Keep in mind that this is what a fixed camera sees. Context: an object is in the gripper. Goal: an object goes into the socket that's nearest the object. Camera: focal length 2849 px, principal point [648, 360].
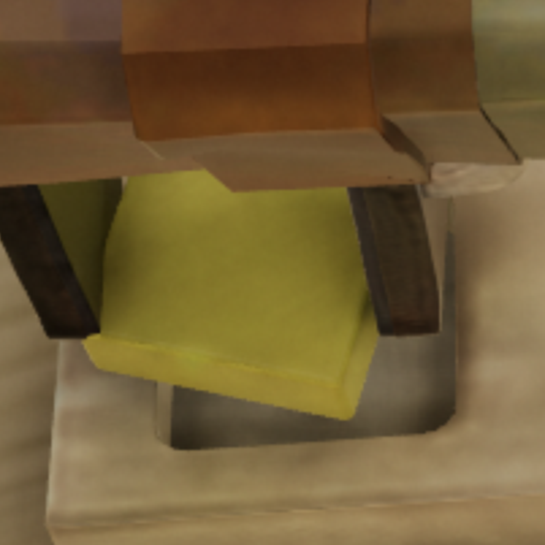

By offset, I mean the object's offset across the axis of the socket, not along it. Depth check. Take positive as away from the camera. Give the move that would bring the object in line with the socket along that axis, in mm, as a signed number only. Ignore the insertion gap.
-1.7
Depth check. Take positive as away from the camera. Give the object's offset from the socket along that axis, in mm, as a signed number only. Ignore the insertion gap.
+1.7
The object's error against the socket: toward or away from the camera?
Away
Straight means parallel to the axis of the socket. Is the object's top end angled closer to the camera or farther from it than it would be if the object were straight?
It's angled closer to the camera.
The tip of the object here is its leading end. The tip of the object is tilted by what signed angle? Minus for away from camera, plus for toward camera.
-8°
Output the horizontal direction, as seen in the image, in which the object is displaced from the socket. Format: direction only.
left
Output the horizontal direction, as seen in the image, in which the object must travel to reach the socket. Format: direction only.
right
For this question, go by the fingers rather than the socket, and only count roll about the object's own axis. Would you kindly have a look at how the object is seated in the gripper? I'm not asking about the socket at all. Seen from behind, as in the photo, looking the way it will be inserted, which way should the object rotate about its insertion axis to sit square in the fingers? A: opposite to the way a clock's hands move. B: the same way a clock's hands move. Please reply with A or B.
A
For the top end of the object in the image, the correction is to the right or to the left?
right
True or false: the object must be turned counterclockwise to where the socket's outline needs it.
True
